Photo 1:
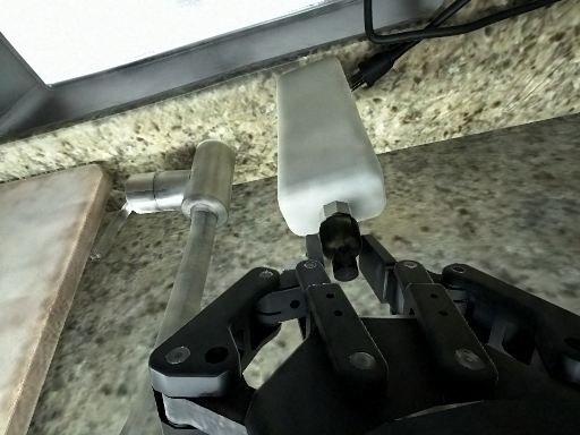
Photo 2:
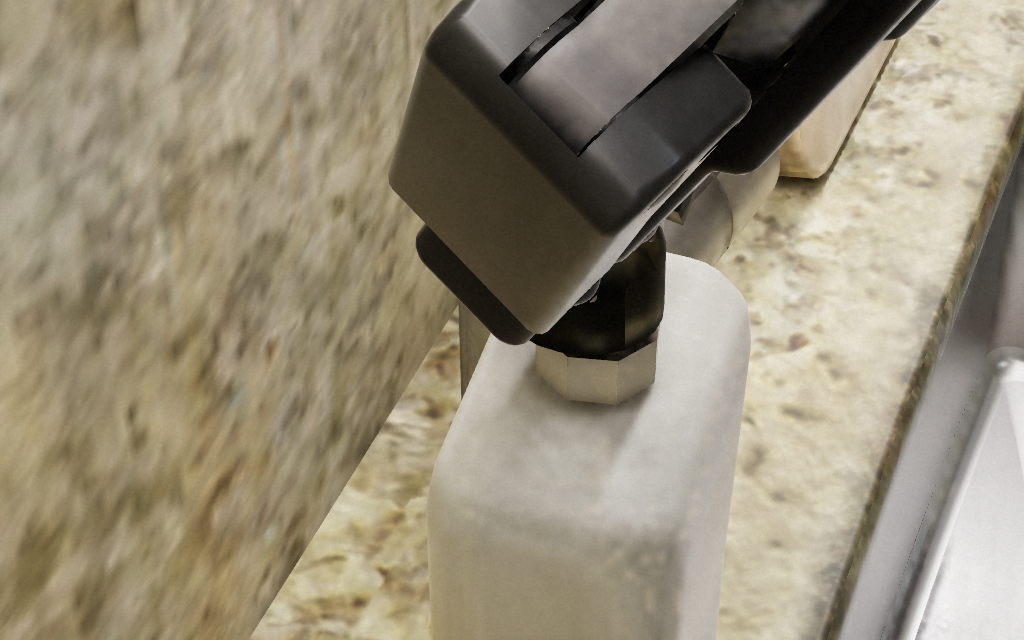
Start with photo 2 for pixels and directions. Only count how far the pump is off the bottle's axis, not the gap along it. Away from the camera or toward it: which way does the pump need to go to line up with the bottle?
toward

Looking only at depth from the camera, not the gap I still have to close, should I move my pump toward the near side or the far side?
Toward the near side.

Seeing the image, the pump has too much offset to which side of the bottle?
The left

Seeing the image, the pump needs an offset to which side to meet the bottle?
The right
